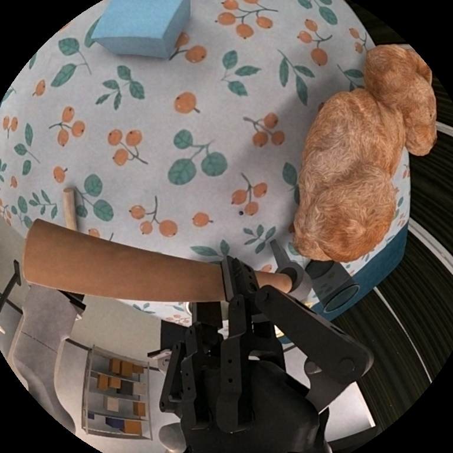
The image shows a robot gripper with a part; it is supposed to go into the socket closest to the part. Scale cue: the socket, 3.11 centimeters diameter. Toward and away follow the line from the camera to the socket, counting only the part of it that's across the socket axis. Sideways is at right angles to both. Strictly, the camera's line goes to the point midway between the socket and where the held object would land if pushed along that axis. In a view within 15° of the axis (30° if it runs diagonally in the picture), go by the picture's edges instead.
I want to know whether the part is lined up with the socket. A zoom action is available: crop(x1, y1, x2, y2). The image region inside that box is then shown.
crop(230, 230, 330, 330)
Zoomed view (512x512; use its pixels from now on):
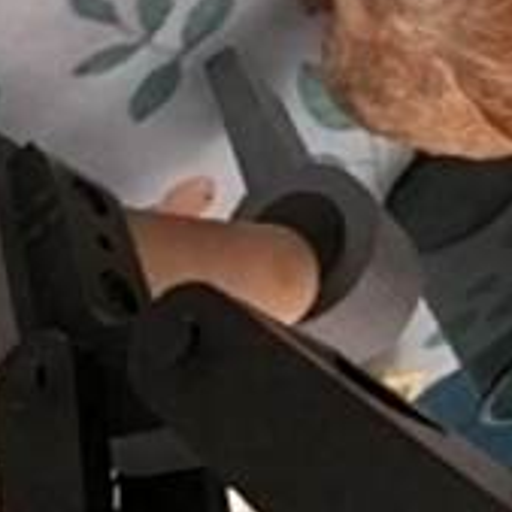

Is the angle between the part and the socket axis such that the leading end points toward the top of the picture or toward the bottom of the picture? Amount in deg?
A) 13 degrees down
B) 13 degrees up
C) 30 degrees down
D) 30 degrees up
B

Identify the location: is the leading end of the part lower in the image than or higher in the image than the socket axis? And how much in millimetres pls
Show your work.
Leading end at x=269, y=278, socket at x=294, y=242
Gap along the axis ≈ 10.6 mm
Pushed straight in, it lands at x=286, y=291
Its miss has a component of 42.1 px toward the bottom of the picture
Scale that way ≈ 3.74 px/mm
Offset = 42.1 / 3.74 = 11.3 mm
Final answer: 11.3 mm lower

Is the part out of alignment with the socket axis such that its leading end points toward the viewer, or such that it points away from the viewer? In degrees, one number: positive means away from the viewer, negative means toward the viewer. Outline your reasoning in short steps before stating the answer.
Leading end at x=269, y=278
50 mm back along its center line: x=182, y=278
If it were straight, that would be at x=172, y=200
The difference has a component of 49.4 px toward the viewer
At about 3.57 px/mm, that's 49.4 / 3.57 = 13.8 mm
Its rear end leans asin(13.8 / 50) = 16° that way, so its leading end points away from the viewer
Final answer: 16

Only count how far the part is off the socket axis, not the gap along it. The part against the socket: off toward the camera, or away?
toward the camera

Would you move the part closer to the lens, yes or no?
No
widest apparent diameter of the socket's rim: 115 px
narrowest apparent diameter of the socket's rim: 92 px
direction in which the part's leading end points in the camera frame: [0.64, 0.27, 0.72]
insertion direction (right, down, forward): [0.65, 0.56, 0.51]
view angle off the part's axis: 22 degrees
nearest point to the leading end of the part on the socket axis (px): x=277, y=227
